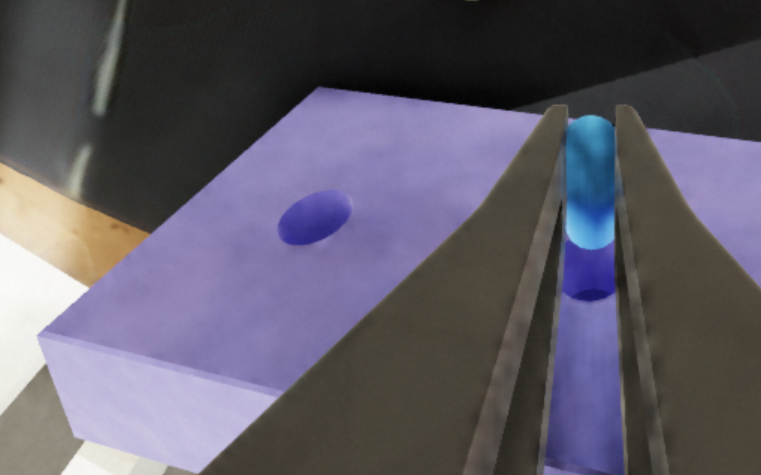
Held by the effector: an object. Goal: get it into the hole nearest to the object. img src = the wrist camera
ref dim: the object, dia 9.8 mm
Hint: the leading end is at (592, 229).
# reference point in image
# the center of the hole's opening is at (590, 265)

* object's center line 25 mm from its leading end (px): (589, 130)
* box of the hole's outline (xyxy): [551, 232, 629, 301]
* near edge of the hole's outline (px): (591, 301)
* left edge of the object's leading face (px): (566, 231)
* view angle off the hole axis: 41.5°
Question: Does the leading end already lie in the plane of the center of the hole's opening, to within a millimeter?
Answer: no
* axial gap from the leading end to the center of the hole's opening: 12.7 mm
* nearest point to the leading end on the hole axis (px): (588, 212)
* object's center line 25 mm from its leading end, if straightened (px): (588, 114)
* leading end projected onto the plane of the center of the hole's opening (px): (594, 283)
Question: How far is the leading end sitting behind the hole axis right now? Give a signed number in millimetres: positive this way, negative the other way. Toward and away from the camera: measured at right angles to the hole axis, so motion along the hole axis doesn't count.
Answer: -4.0
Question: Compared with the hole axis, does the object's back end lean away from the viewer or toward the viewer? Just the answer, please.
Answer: toward
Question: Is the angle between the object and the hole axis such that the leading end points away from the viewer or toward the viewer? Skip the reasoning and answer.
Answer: away
